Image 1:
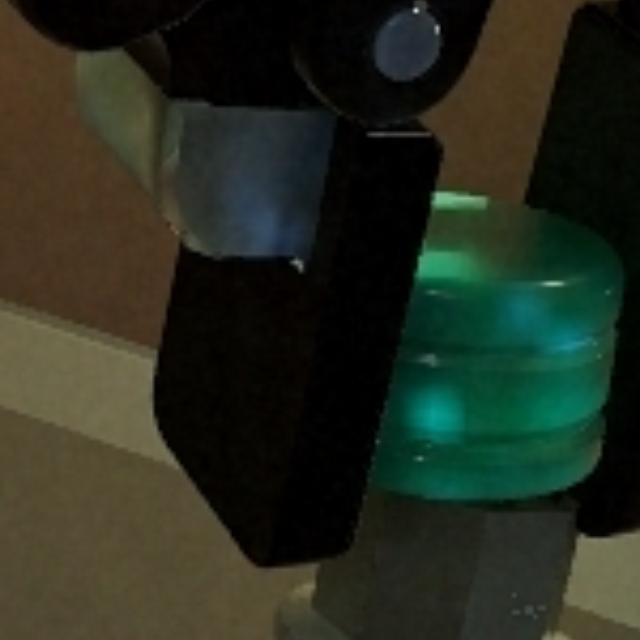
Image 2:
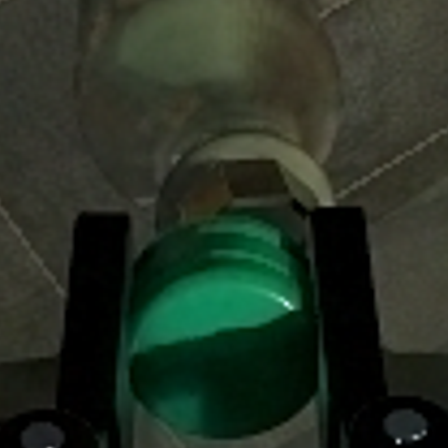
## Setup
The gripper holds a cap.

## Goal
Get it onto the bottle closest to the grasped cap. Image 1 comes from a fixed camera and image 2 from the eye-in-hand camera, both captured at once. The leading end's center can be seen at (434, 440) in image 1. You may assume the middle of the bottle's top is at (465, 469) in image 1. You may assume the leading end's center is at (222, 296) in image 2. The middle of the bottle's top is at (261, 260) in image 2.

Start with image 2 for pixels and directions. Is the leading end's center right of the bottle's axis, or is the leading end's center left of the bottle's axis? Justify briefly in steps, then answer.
Leading end at (222, 296), bottle at (261, 260)
Gap along the axis ≈ 3.6 mm
Pushed straight on, it lands at (219, 284)
Its miss has a component of 47.3 px left
Scale that way ≈ 7.37 px/mm
Offset = 47.3 / 7.37 = 6.4 mm
Answer: Left

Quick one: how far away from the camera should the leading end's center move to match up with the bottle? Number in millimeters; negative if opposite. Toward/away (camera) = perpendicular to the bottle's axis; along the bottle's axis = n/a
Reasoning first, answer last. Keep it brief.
Image 2: leading end at (222, 296), bottle at (261, 260)
Image 1: leading end at (434, 440), bottle at (465, 469)
Let g be the gap along the axis, d the offset away from image 2's camera, and s the offset to the right in image 2
s ≈ -6.4 mm
In image 2 it looks 3.0 mm out along the axis: 0.46 g + 0.89 d + 0.03 s = 3.0
In image 1 it looks 1.8 mm out along the axis: 0.96 g - 0.18 d + 0.21 s = 1.8
Solving: g = 3.6 mm, d = 1.7 mm
Answer: -1.7

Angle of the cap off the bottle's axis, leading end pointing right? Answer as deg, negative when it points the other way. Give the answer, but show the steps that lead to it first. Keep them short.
Leading end at (222, 296)
10 mm back along its center line: (224, 334)
If it were straight, that would be at (232, 332)
The difference has a component of 8.4 px left
At about 7.86 px/mm, that's 8.4 / 7.86 = 1.1 mm
Its tail end leans asin(1.1 / 10) = 6° that way, so its leading end points right
Answer: 6
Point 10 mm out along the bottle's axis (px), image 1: (490, 352)
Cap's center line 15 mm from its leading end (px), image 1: (459, 258)
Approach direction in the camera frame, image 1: [-0.18, 0.94, 0.29]
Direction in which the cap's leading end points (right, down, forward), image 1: [-0.11, 0.92, 0.37]
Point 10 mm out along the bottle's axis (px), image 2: (273, 294)
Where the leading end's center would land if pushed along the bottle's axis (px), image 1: (426, 482)
